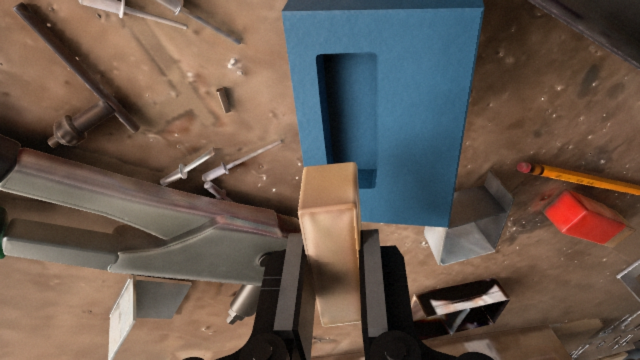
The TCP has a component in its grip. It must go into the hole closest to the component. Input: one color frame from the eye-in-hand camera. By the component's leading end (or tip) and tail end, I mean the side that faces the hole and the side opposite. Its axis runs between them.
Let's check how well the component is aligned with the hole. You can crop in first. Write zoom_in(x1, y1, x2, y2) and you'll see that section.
zoom_in(140, 0, 490, 350)
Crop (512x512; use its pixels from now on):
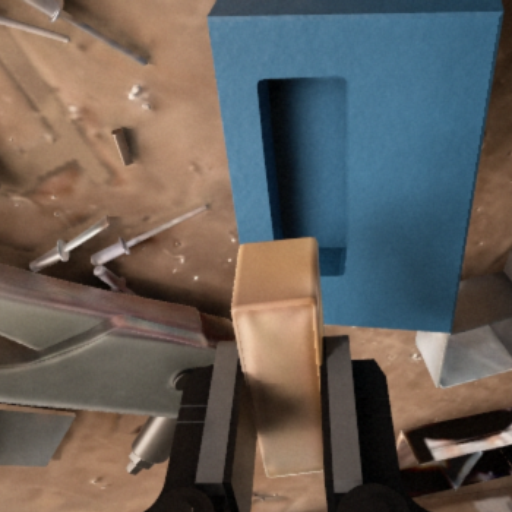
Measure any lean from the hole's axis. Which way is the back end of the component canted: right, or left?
It's canted right.
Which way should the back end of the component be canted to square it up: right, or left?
It should be canted left.
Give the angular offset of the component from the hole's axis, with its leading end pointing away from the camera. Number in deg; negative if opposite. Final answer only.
5
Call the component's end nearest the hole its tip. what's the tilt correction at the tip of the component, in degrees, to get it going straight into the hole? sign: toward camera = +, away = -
+5°
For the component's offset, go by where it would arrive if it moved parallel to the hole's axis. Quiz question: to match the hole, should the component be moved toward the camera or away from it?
Toward it
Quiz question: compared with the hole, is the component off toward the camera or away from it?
Away from it
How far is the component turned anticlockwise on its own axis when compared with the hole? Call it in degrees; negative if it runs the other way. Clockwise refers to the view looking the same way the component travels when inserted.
2
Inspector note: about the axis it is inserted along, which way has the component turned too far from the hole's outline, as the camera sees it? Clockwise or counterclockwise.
counterclockwise
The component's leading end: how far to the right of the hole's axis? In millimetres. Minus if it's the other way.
3.1
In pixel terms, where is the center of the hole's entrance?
(306,189)
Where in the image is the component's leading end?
(290,335)
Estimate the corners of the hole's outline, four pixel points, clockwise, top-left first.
(255,76), (347,77), (346,278), (275,274)
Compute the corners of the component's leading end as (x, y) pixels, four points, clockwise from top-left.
(237,240), (317,235), (331,412), (267,414)
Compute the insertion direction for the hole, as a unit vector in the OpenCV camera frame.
[0.17, -0.67, 0.72]
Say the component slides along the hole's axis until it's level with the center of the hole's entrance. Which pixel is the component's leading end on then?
(307,244)
